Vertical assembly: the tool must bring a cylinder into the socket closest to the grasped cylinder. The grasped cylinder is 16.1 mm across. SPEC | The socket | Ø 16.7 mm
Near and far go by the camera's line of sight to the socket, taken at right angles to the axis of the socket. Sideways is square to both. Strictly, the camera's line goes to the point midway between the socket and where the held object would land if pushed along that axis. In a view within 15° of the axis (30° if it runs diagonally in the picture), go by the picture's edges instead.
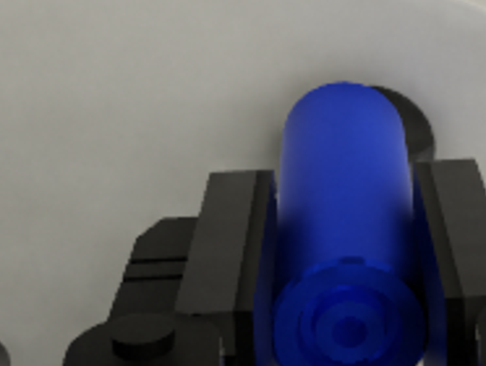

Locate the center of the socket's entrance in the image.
(372, 144)
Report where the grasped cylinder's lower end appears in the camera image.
(343, 137)
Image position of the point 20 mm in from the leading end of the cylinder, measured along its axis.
(345, 203)
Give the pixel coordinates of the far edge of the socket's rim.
(347, 192)
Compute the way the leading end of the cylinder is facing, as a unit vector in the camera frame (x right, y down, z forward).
[-0.09, -0.29, 0.95]
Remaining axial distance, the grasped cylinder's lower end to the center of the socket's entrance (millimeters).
3.0 mm
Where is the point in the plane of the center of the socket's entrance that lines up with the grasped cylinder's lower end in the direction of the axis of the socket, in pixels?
(348, 128)
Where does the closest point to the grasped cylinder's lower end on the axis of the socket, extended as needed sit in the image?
(368, 153)
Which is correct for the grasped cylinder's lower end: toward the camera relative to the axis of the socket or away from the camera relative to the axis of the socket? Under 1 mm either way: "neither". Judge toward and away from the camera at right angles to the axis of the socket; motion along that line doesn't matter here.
neither
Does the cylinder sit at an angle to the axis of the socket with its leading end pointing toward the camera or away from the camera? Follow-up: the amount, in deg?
Away, 8.2°
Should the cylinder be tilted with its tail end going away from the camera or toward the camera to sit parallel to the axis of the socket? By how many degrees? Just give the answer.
Away, 8.2°
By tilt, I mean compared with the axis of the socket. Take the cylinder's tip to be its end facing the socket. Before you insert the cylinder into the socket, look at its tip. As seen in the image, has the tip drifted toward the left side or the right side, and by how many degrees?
The left side, 11.6 degrees
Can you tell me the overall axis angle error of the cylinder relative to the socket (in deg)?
14.1°
